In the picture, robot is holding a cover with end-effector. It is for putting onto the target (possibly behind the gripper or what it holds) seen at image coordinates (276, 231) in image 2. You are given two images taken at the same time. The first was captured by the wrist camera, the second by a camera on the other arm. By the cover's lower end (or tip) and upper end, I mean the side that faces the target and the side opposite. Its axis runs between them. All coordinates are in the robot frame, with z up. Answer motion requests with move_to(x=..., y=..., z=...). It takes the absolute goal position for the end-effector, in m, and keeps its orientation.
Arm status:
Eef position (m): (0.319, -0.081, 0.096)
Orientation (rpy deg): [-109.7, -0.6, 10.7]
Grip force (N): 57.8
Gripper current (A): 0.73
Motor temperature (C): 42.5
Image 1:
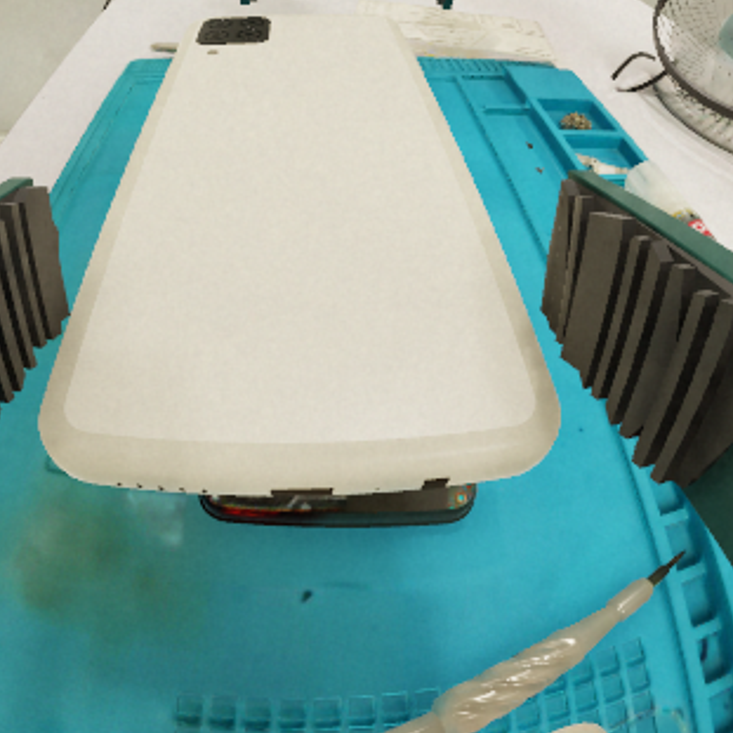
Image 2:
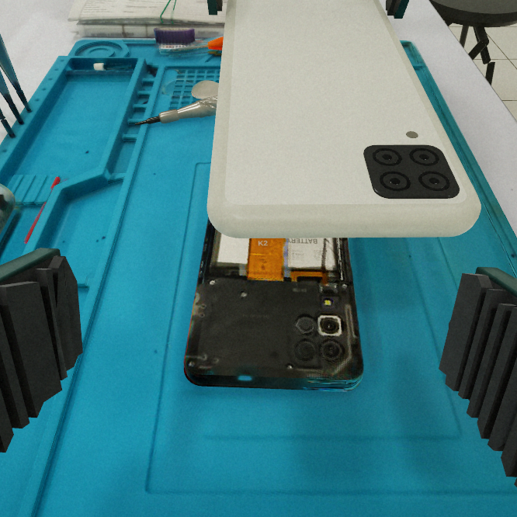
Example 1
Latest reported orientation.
[-109.7, -0.6, 10.7]
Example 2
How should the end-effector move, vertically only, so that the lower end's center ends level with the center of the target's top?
move_to(x=0.319, y=-0.081, z=0.031)
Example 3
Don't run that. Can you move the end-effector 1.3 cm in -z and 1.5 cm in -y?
move_to(x=0.319, y=-0.096, z=0.083)
